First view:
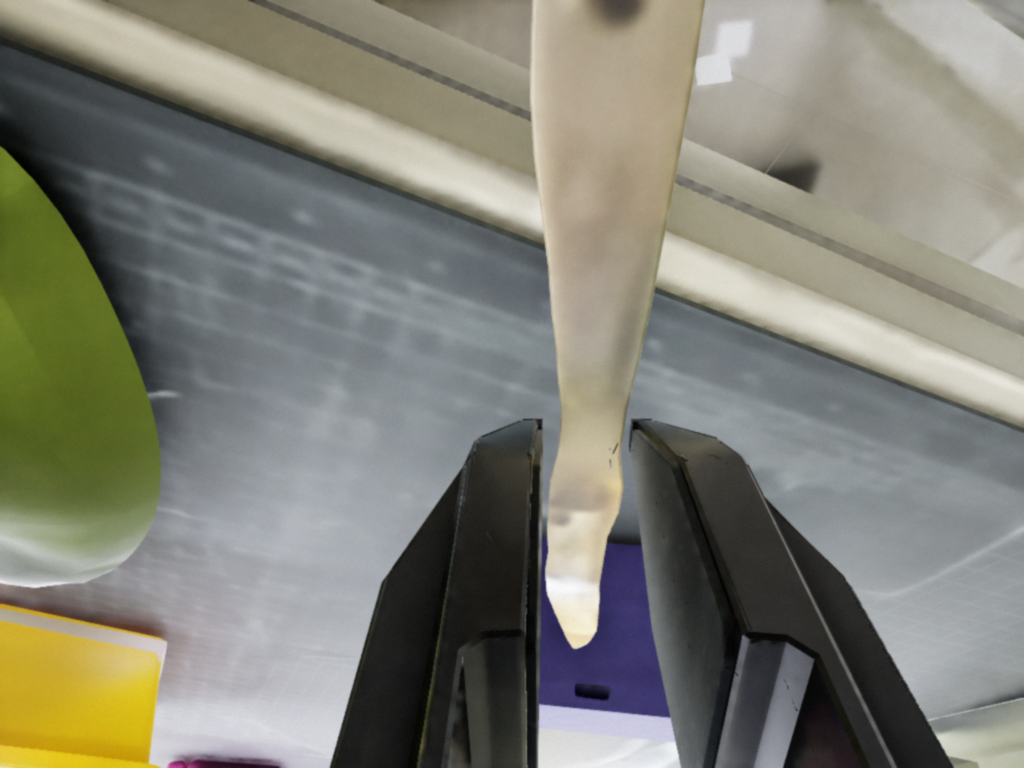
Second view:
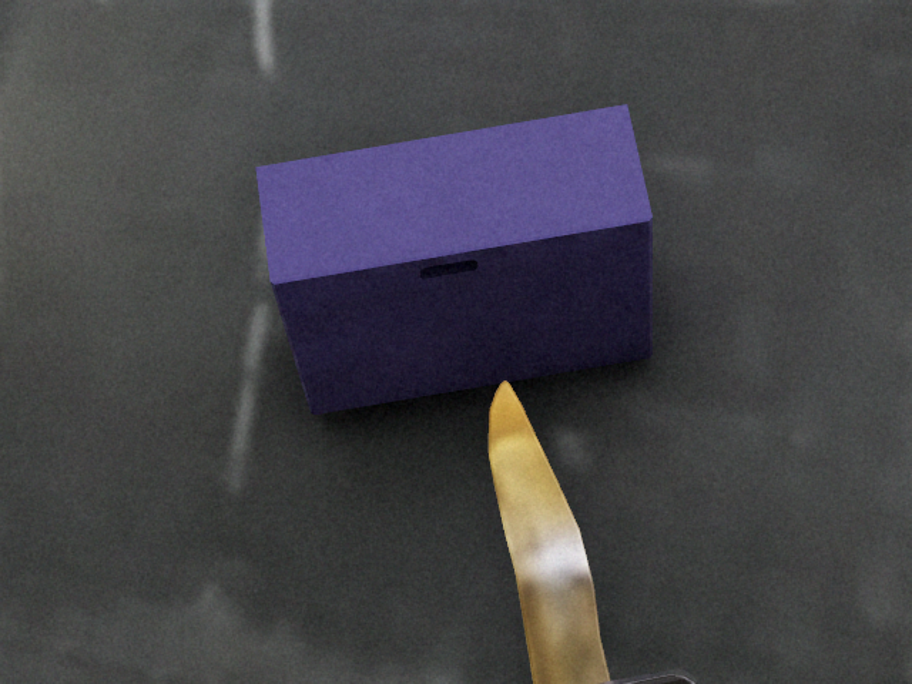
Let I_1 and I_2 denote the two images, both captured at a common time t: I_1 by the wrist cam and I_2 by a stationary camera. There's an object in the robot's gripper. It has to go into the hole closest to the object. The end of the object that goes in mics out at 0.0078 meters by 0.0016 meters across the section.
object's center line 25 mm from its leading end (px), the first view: (579, 605)
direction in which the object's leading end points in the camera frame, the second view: [-0.17, -0.87, 0.46]

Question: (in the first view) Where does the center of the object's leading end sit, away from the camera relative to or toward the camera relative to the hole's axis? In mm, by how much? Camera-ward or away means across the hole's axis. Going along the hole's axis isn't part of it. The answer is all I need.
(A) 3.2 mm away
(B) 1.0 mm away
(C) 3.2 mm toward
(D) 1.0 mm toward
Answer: A

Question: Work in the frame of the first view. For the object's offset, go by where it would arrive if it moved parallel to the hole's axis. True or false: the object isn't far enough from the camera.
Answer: False

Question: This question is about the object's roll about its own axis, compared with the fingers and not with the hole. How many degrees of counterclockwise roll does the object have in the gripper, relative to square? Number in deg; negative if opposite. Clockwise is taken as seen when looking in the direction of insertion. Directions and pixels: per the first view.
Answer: -7
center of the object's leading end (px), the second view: (502, 379)
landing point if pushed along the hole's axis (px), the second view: (483, 275)
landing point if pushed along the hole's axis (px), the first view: (572, 674)

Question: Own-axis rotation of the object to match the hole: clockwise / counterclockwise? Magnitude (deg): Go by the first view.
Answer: 3 deg counterclockwise
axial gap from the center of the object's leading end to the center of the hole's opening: 19.9 mm
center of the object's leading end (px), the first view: (575, 647)
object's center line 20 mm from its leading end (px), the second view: (524, 490)
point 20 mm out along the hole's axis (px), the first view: (598, 666)
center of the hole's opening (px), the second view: (448, 269)
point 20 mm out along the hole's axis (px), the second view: (466, 374)

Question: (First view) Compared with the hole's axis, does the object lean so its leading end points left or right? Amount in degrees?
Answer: 1 deg right

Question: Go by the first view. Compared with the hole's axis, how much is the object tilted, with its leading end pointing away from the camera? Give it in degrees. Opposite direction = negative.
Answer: -1

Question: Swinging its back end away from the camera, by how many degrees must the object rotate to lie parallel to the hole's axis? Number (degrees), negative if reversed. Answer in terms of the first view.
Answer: -1
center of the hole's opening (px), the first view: (592, 691)
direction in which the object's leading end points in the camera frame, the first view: [0.04, 0.67, 0.74]
